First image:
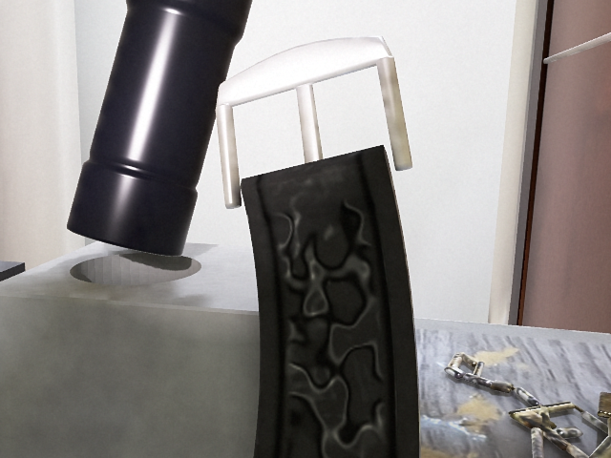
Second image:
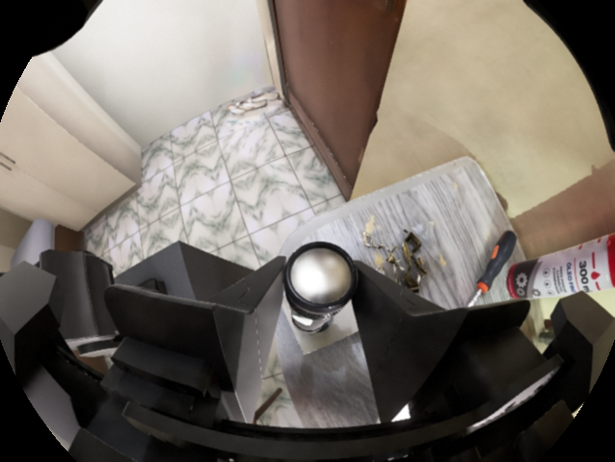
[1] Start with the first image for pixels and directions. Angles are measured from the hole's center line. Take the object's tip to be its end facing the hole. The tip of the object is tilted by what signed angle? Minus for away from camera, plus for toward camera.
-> +6.8°
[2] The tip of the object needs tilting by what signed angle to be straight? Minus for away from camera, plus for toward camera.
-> -6.8°
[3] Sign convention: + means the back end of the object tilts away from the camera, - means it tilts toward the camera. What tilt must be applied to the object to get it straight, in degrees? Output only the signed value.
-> -6.8
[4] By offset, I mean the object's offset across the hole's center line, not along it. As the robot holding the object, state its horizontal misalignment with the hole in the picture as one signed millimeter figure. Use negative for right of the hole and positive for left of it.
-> +2.6 mm
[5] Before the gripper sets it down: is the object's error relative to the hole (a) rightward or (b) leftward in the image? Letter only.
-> b
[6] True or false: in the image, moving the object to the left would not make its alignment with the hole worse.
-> False
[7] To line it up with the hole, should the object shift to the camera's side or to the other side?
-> the camera's side
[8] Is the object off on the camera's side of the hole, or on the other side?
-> the other side
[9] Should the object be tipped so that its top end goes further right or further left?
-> left
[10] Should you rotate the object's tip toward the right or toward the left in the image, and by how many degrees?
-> Toward the right, 16.0°
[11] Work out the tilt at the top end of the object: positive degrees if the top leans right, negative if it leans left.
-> +16.0°
